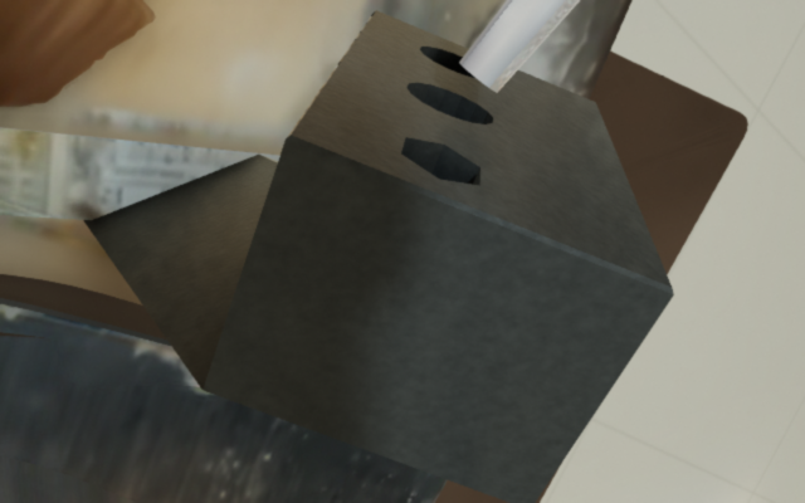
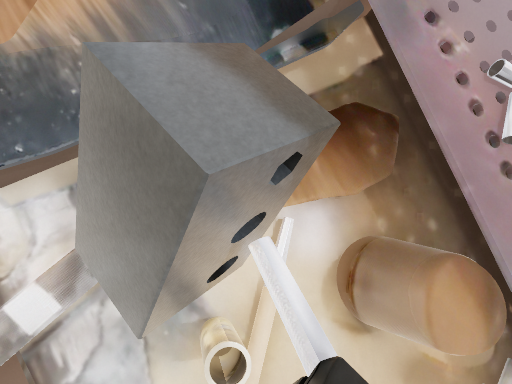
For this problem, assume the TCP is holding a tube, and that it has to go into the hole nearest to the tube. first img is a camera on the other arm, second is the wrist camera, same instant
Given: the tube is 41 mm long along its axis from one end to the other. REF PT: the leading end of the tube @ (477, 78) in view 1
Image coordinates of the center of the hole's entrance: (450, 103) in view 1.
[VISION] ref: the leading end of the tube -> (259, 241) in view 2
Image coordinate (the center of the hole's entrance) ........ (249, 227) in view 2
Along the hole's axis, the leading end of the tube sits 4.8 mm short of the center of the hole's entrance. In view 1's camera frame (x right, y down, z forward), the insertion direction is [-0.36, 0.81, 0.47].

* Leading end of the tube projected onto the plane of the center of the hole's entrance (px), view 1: (463, 111)
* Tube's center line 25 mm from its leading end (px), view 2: (310, 340)
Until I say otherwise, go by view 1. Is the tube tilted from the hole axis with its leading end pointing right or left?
Left
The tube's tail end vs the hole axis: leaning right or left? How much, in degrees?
Right, 16°
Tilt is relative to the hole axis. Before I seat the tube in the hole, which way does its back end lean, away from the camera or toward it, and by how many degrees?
Away from the camera, by 6 degrees.
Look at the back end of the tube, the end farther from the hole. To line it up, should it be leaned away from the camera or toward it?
Toward it
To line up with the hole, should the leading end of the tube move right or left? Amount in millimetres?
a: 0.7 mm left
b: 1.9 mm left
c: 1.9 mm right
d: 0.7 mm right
b
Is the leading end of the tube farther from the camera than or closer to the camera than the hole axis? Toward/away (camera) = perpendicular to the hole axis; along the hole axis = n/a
Closer
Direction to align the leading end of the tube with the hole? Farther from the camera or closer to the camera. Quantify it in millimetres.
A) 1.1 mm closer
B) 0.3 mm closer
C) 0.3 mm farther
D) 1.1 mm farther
D
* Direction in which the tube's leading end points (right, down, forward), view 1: [-0.62, 0.70, 0.36]
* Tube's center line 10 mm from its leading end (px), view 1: (529, 15)
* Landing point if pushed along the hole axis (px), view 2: (246, 227)
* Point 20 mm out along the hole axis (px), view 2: (304, 286)
